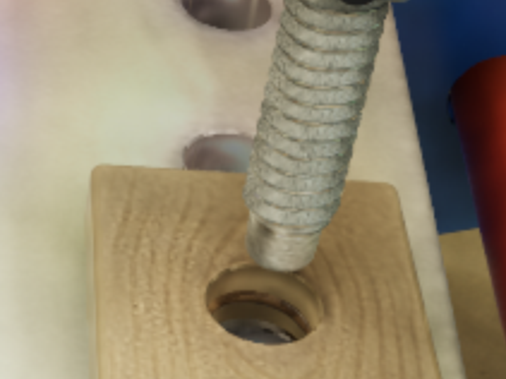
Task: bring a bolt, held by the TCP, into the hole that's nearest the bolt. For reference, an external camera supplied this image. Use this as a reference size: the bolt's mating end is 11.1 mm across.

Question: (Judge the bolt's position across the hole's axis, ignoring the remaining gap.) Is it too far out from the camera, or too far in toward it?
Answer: Too far out from the camera, 4.5 mm.

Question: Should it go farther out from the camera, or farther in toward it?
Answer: Farther in toward the camera, 4.5 mm.

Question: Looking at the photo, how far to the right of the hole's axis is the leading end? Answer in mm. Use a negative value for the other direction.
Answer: +0.4

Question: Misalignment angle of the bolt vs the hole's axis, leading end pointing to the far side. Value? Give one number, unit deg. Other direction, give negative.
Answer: -1.1

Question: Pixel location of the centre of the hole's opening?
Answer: (264, 303)

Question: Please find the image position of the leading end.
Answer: (278, 252)

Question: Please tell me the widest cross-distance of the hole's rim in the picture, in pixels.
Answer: 115 px

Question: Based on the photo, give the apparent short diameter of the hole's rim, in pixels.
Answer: 76 px

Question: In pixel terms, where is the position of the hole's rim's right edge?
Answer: (320, 315)

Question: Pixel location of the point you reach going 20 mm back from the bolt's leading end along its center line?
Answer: (309, 116)

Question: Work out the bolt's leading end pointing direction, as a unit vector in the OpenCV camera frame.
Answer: [-0.20, 0.81, 0.55]

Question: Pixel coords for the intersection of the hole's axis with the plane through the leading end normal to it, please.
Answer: (270, 275)

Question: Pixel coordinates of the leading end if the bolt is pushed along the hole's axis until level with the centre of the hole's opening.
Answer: (272, 279)
